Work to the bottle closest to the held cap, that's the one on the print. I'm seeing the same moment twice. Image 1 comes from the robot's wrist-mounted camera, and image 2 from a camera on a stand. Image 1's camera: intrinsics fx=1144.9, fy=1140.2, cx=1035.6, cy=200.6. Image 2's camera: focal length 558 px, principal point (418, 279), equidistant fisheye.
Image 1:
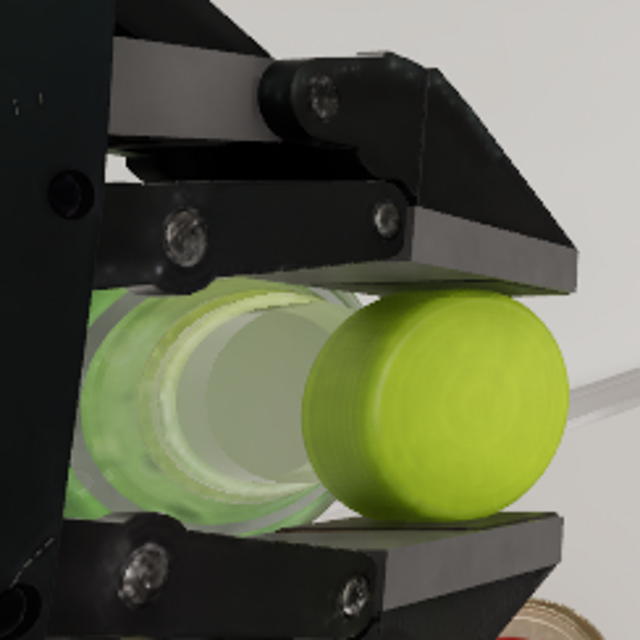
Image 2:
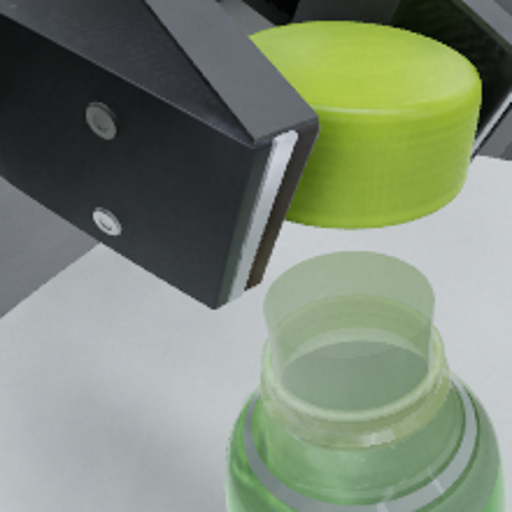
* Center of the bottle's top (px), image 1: (311, 391)
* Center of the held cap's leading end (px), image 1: (418, 404)
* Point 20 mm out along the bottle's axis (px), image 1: (377, 387)
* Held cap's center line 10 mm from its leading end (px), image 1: (468, 403)
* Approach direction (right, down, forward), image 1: [-0.80, 0.12, 0.58]
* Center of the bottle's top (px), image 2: (348, 297)
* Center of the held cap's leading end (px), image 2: (342, 152)
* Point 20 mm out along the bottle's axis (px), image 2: (340, 174)
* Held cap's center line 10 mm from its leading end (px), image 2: (348, 75)
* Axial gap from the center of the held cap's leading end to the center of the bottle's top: 24.7 mm
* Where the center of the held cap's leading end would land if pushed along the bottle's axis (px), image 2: (352, 314)
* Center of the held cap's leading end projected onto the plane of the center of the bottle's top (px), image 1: (334, 407)
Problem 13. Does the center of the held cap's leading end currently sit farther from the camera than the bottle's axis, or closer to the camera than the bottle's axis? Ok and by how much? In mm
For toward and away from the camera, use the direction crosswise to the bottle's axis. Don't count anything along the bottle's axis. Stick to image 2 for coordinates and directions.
Closer, 3.9 mm
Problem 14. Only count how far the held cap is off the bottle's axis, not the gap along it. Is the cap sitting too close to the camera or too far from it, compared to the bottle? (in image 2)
Too close
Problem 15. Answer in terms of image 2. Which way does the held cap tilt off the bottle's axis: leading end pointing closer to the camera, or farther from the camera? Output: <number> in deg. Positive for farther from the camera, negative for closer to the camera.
7
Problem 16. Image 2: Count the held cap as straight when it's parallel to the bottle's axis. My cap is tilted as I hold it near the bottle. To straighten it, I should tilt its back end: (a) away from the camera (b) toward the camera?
a
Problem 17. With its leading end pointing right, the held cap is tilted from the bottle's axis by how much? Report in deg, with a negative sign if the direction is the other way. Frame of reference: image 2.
-6
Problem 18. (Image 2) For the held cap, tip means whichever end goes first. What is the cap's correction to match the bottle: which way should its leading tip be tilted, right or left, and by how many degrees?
Right, 6 degrees
